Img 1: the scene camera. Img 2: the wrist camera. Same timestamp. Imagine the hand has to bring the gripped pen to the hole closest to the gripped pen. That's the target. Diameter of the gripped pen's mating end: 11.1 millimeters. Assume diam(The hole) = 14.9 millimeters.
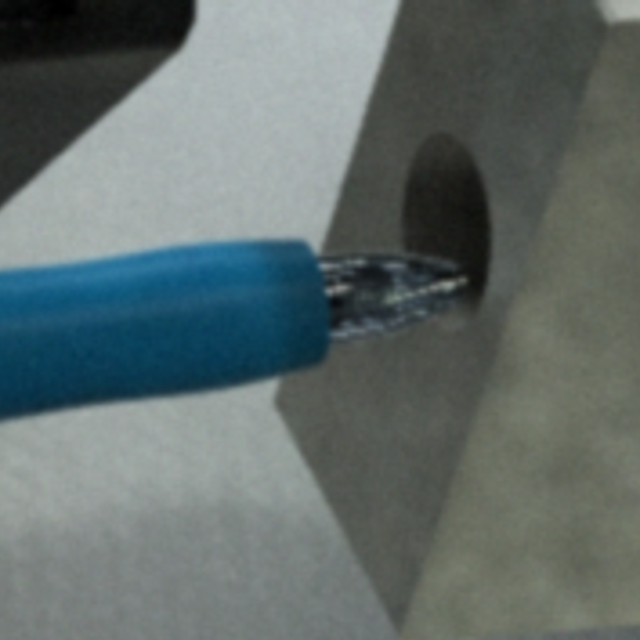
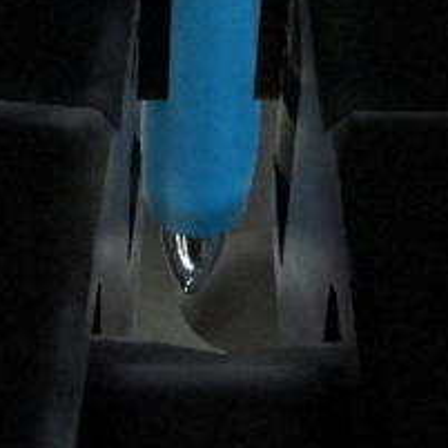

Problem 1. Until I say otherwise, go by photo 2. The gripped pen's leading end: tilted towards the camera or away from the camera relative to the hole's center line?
towards
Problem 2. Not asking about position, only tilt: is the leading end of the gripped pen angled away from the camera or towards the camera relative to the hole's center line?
towards
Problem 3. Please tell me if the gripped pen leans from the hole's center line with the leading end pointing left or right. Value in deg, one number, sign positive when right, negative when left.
-1
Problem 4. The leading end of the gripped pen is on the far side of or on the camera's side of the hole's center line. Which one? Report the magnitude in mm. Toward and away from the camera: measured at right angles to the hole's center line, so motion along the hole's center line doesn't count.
0 mm
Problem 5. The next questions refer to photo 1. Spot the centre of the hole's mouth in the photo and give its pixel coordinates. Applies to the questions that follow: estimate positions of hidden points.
(446, 231)
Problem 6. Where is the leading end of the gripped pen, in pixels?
(458, 282)
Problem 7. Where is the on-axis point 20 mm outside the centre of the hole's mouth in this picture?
(206, 245)
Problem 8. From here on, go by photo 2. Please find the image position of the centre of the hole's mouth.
(250, 292)
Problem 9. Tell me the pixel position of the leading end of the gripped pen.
(191, 283)
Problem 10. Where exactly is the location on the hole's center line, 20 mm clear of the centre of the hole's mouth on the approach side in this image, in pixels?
(258, 172)
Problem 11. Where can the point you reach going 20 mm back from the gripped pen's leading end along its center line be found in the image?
(198, 145)
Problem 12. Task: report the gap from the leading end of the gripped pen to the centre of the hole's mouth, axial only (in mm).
2
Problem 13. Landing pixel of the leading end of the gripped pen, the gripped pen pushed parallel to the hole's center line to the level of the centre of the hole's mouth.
(191, 292)
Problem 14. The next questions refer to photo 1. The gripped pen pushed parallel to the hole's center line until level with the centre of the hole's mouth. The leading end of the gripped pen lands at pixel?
(476, 281)
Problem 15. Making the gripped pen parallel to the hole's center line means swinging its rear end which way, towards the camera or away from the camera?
towards
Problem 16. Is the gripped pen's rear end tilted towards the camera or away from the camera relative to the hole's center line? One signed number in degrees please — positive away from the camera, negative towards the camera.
+5
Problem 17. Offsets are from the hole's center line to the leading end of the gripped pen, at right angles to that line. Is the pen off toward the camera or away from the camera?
toward the camera
